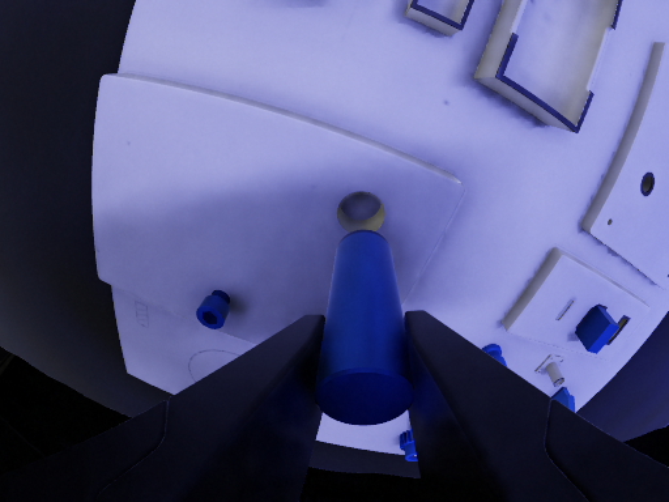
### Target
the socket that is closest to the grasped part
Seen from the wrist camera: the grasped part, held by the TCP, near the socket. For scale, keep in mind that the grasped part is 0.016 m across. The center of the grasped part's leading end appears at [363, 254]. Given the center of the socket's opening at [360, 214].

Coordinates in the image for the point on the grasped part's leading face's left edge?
[335, 255]
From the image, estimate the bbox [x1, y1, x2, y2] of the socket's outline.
[337, 191, 384, 235]
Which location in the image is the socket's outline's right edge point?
[384, 213]
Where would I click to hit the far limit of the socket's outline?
[361, 235]
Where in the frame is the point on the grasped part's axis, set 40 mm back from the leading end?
[364, 358]
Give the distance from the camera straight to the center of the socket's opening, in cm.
11.0 cm
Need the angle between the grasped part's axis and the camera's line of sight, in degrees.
28 deg
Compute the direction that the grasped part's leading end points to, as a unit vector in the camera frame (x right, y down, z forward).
[0.07, -0.46, 0.89]
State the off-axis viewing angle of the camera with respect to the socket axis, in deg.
22 deg
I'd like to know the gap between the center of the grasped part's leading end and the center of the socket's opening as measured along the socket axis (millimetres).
24.5 mm
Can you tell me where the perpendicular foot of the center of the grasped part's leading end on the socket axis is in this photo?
[361, 246]
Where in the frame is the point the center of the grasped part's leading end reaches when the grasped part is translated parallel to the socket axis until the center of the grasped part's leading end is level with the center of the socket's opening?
[362, 220]
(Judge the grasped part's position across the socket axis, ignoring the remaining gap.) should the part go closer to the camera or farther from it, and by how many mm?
closer to the camera, 2.5 mm
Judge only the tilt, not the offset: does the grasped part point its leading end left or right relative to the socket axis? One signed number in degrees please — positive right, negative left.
0
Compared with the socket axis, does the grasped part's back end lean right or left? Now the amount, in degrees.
0 deg
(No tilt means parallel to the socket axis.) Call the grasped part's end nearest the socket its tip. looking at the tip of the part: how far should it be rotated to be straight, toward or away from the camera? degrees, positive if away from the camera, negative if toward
-2°
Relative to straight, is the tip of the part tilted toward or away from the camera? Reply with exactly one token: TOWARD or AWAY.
AWAY
